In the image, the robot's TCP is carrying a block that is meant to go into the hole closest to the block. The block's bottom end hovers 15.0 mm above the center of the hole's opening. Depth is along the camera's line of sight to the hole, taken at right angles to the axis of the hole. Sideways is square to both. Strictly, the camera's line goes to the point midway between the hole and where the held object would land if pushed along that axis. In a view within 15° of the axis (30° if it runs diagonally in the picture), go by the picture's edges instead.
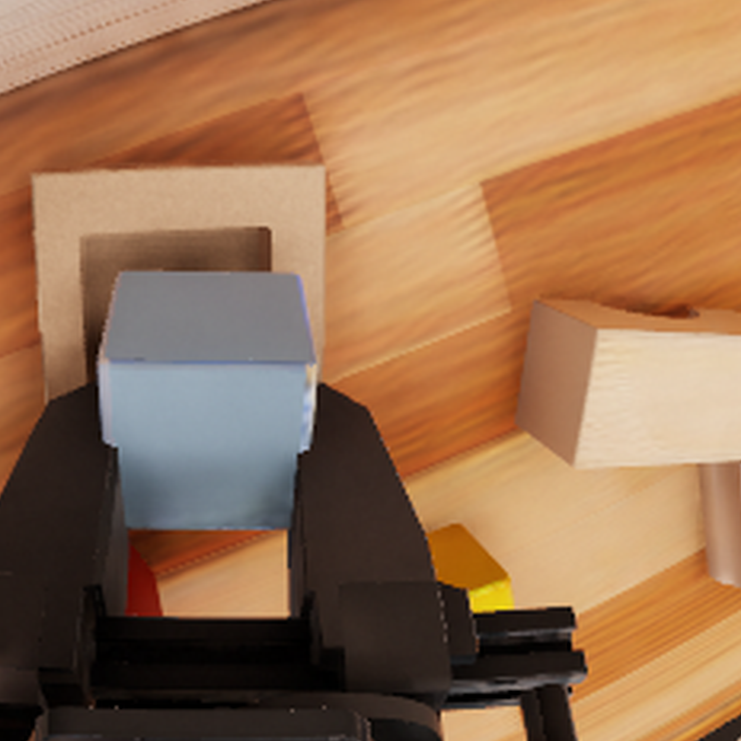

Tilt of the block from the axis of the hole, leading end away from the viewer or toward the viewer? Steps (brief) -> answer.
Leading end at [208, 349]
20 mm back along its center line: [207, 416]
If it were straight, that would be at [228, 385]
The difference has a component of 20.1 px away from the viewer
At about 6.35 px/mm, that's 20.1 / 6.35 = 3.2 mm
Its back end leans asin(3.2 / 20) = 9° that way, so its leading end points toward the viewer
=> Toward
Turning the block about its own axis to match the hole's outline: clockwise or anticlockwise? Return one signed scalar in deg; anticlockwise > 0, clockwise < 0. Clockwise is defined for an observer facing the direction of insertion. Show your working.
Across its leading end, its midline runs from [120, 348] to [296, 350]
Matched to the hole, that would run from [120, 349] to [296, 349]
So it's rolled about 1° clockwise
=> 1
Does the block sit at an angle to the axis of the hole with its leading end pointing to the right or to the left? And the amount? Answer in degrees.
Right, 14 deg
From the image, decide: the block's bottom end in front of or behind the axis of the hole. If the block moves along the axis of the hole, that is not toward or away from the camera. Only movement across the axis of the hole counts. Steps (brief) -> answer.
Leading end at [208, 349], hole at [179, 324]
Gap along the axis ≈ 15.0 mm
Pushed straight in, it lands at [196, 327]
Its miss has a component of 11.4 px away from the viewer
Scale that way ≈ 5.26 px/mm
Offset = 11.4 / 5.26 = 2.2 mm
=> Behind
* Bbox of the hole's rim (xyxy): [78, 226, 272, 420]
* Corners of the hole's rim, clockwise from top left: [78, 234], [271, 226], [272, 406], [89, 420]
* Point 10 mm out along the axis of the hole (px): [185, 337]
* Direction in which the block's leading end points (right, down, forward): [-0.05, -0.50, 0.87]
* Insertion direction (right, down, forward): [-0.21, -0.26, 0.94]
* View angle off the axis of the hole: 15 deg
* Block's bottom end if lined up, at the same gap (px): [189, 345]
